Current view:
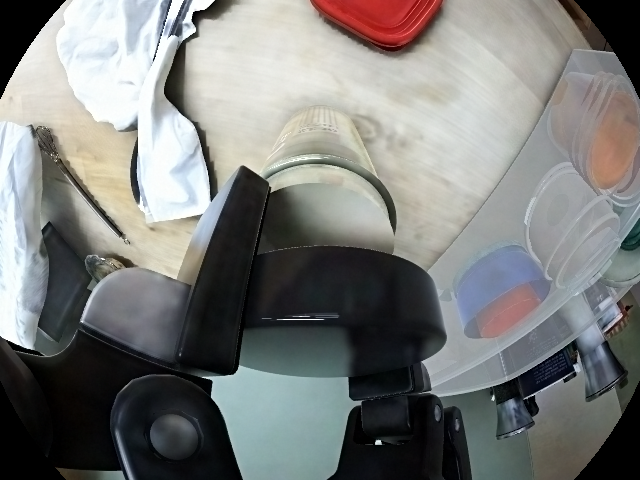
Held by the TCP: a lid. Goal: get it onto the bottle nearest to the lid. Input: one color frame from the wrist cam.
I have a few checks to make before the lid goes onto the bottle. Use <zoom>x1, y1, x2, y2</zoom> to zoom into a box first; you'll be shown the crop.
<zoom>220, 80, 550, 410</zoom>
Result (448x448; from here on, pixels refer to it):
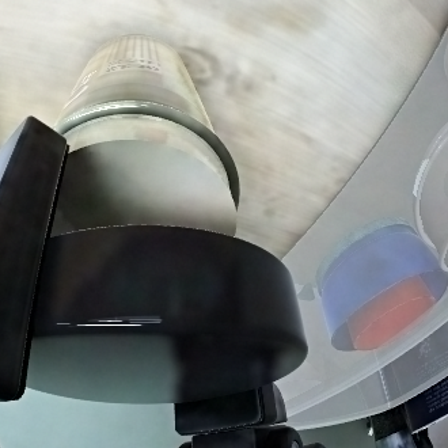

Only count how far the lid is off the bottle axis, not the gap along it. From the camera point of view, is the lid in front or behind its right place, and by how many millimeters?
In front, 1 mm

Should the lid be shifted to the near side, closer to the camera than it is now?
No

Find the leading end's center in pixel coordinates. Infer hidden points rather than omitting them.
(142, 317)

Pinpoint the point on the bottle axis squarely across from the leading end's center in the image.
(126, 319)

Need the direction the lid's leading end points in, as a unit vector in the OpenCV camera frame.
[0.01, -0.76, 0.65]

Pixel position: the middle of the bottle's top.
(129, 236)

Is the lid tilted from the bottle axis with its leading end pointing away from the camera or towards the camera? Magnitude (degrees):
8 degrees towards

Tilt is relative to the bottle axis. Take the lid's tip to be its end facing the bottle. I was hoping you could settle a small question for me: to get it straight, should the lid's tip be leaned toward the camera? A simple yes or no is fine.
No

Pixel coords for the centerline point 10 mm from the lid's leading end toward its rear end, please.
(142, 375)

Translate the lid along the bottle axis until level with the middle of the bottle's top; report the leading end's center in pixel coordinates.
(142, 234)

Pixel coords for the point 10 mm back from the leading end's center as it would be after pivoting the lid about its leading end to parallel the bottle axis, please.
(142, 372)

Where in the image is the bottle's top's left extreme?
(25, 233)

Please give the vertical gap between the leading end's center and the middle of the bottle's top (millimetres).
20
